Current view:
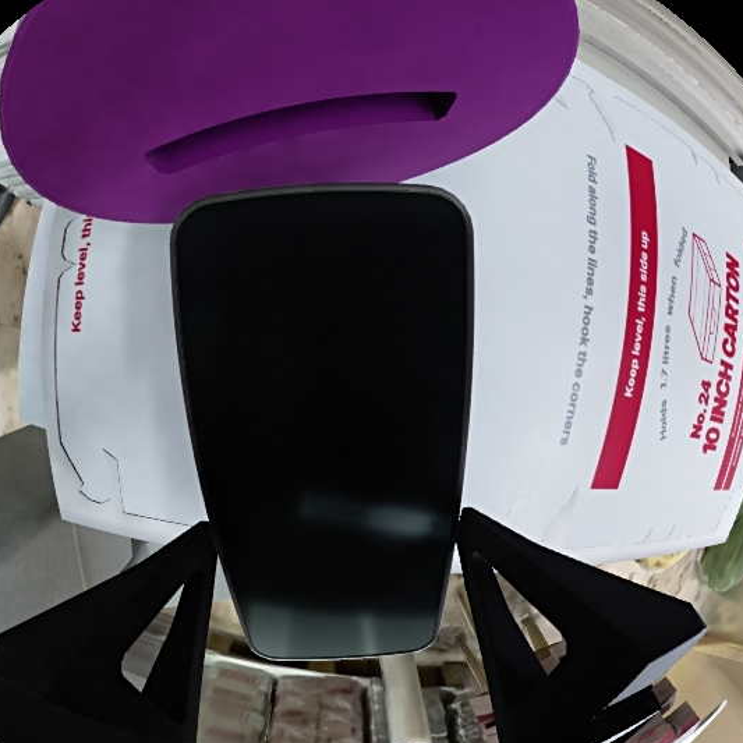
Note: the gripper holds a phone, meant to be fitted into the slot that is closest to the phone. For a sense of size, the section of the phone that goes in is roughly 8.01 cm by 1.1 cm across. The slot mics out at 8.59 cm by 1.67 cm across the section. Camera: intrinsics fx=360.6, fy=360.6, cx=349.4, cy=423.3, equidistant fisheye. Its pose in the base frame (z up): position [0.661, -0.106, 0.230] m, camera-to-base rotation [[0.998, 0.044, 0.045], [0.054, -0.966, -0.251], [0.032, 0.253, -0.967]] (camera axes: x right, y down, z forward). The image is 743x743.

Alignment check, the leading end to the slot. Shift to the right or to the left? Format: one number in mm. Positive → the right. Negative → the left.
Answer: 0

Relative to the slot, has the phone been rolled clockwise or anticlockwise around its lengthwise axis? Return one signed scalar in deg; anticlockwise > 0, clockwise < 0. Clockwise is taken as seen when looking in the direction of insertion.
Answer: 1

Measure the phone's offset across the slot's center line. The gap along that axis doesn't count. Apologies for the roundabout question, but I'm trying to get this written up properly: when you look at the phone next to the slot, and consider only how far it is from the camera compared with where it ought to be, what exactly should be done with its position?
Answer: Move it closer to the camera

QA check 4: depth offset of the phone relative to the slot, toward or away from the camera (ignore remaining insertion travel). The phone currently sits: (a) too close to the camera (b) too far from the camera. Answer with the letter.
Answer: b

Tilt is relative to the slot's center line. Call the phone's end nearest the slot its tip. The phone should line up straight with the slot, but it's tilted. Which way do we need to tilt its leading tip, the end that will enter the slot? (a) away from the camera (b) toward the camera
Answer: a

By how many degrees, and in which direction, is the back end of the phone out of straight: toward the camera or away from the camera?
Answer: 4°, away from the camera

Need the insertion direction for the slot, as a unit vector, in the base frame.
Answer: [-0.27, 0.96, 0.00]

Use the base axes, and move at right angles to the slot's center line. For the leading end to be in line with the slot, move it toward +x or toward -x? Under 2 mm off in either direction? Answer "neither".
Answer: neither

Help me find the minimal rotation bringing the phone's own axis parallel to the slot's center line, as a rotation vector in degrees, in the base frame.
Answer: [-4, -1, 10]
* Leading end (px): [319, 186]
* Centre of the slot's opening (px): [301, 120]
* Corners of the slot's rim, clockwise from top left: [139, 155], [460, 92], [442, 120], [164, 176]
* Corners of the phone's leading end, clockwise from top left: [188, 196], [450, 184], [439, 194], [201, 205]
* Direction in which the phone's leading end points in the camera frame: [-0.03, -0.94, -0.33]
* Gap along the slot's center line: 22 mm
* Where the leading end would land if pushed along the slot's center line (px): [303, 123]
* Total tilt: 11 degrees
